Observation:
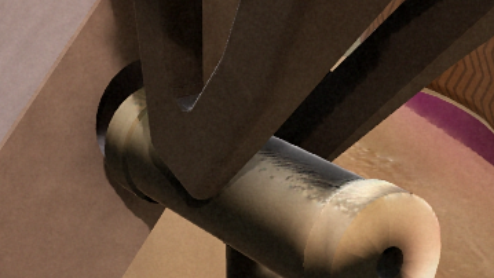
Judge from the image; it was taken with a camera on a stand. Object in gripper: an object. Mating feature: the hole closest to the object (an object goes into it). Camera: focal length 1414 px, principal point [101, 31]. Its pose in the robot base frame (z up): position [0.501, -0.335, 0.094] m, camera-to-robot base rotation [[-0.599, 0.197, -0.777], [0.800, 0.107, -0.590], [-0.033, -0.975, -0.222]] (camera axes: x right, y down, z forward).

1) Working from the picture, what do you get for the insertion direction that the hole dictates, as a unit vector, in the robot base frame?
[-0.31, -0.95, 0.00]
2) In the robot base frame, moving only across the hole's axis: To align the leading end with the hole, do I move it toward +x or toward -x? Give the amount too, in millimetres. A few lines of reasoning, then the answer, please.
Move toward the bottom of the picture ≈ -3.1 mm, along [0.43, -0.14, -0.89]
Move away from the viewer ≈ 1.3 mm, along [-0.85, 0.28, -0.45]
x: -3.1 × 0.43 + 1.3 × -0.85 = -2.4 mm
Answer: 2.4 mm -x
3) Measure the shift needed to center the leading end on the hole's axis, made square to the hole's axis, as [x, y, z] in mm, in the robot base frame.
[-2.4, 0.8, 2.2]
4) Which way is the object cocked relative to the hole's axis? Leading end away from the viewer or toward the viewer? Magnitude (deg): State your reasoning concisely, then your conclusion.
If it were straight, the object would be seen about 40° from end-on
It's seen about 37° from end-on
Its rear end leans 40 - 37 = 3° toward the viewer, so its leading end points away from the viewer
Answer: 3° away
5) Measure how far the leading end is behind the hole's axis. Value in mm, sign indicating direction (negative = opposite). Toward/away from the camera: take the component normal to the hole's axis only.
-1.3
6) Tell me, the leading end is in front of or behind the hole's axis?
In front
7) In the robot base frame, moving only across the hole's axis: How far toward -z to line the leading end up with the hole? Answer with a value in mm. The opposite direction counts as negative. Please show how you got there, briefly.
Move toward the bottom of the picture ≈ -3.1 mm, along [0.43, -0.14, -0.89]
Move away from the viewer ≈ 1.3 mm, along [-0.85, 0.28, -0.45]
z: -3.1 × -0.89 + 1.3 × -0.45 = 2.2 mm
Answer: -2.2
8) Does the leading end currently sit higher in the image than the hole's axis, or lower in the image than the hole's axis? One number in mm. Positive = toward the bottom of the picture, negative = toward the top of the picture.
+3.1
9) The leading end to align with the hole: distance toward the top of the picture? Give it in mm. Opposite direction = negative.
+3.1
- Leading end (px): [152, 137]
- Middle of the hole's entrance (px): [144, 116]
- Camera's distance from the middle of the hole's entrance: 25.5 cm
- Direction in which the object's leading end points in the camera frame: [-0.50, -0.22, 0.83]
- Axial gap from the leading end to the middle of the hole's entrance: 5.6 mm
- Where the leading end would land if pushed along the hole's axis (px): [133, 130]
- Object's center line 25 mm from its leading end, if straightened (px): [244, 171]
